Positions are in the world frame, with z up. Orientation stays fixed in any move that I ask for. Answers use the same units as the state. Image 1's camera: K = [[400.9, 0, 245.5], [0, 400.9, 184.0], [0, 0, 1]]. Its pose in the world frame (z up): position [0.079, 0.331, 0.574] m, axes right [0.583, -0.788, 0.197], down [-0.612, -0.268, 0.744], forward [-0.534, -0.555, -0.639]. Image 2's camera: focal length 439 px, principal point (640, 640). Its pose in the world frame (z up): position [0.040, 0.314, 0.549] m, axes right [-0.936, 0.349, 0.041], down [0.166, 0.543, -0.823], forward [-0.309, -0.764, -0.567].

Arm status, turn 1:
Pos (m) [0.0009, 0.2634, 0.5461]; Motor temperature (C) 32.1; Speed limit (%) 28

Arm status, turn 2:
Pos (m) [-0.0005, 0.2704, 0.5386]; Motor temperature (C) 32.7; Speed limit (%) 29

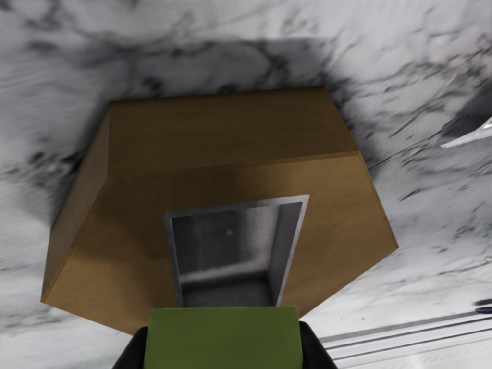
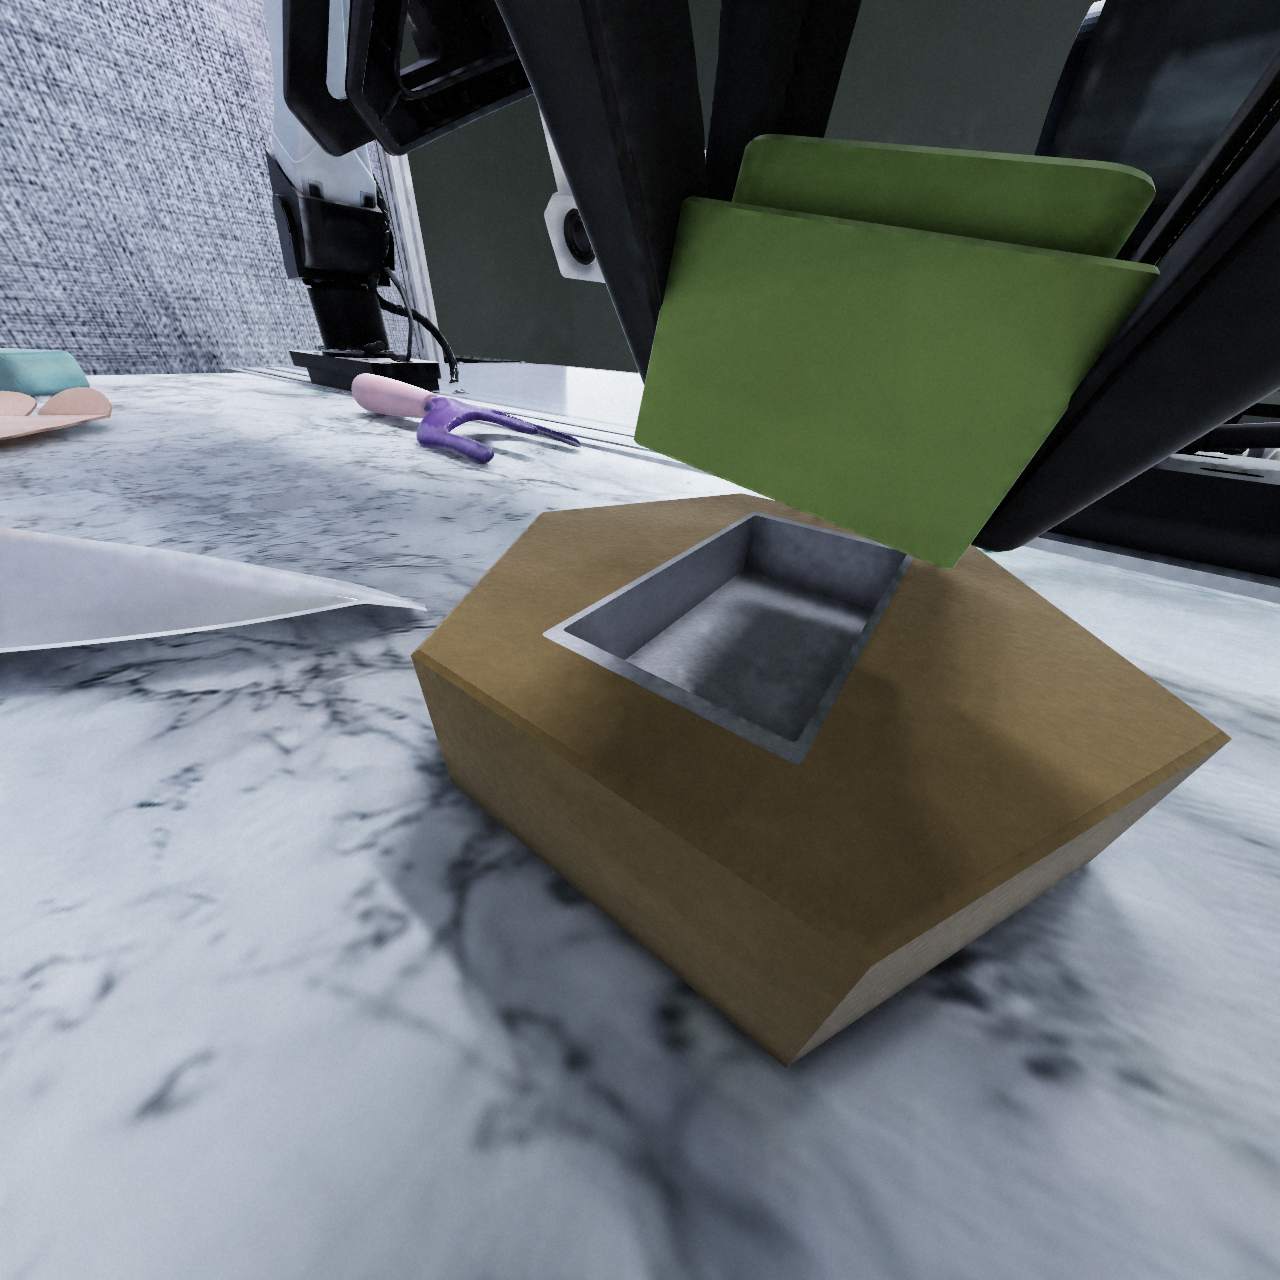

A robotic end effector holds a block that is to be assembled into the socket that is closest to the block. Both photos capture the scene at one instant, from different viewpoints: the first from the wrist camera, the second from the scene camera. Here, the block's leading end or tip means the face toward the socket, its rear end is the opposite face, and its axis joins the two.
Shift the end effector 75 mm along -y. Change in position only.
[0.0000, -0.0750, 0.0000]
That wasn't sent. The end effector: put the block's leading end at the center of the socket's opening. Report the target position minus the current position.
[0.0062, -0.0029, -0.0194]
